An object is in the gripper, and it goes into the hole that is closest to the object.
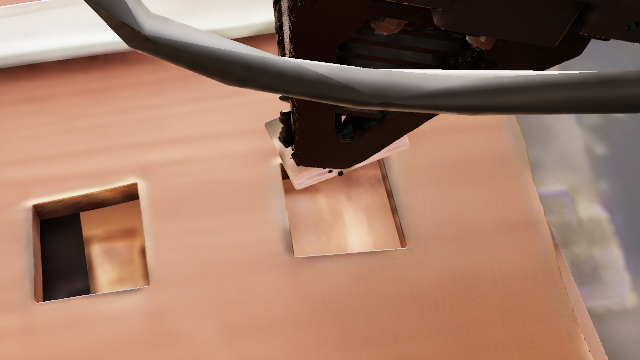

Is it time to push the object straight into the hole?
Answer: No. Tilt the object's tail end 12.3° right, pivoting on its bottom. Then push it straight in.
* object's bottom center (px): (339, 142)
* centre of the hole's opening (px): (338, 202)
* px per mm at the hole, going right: 3.5
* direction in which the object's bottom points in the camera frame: [0.24, 0.57, 0.78]
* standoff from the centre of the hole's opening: 28.5 mm
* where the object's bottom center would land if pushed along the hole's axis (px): (341, 202)
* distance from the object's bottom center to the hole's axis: 0.7 mm
